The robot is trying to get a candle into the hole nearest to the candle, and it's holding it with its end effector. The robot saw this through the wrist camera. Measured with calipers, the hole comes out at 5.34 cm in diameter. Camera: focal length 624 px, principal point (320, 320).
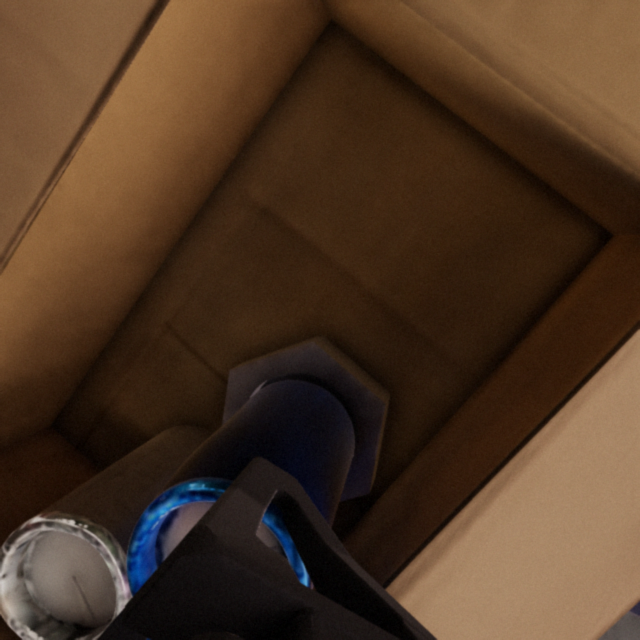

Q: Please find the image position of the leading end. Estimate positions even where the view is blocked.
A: (296, 436)
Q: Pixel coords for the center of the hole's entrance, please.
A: (298, 431)
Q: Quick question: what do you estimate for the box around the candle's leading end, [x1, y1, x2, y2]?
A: [239, 379, 354, 491]
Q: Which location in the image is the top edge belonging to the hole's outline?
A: (297, 372)
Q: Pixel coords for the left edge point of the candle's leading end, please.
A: (239, 433)
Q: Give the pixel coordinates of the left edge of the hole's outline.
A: (241, 427)
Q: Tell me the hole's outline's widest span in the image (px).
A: 120
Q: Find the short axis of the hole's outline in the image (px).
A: 110
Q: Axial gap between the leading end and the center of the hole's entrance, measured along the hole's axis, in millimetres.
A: 7.6 mm
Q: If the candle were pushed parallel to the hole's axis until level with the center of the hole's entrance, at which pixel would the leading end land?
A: (300, 430)
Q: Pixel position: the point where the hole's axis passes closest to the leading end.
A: (293, 436)
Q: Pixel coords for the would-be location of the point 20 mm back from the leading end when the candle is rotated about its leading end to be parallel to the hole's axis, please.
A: (283, 451)
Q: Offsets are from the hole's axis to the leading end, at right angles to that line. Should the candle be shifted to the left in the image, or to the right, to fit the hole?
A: It should be shifted to the left.
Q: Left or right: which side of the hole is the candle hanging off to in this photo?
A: right
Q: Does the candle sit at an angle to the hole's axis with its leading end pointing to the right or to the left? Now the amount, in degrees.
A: 3° left
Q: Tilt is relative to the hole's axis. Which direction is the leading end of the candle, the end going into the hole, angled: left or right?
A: left
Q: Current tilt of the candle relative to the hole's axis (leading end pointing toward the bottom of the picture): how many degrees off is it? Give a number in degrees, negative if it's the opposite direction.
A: -2
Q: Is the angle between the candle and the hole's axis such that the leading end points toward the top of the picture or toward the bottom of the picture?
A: up
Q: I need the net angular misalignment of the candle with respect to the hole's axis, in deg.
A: 4
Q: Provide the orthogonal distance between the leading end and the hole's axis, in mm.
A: 1.2
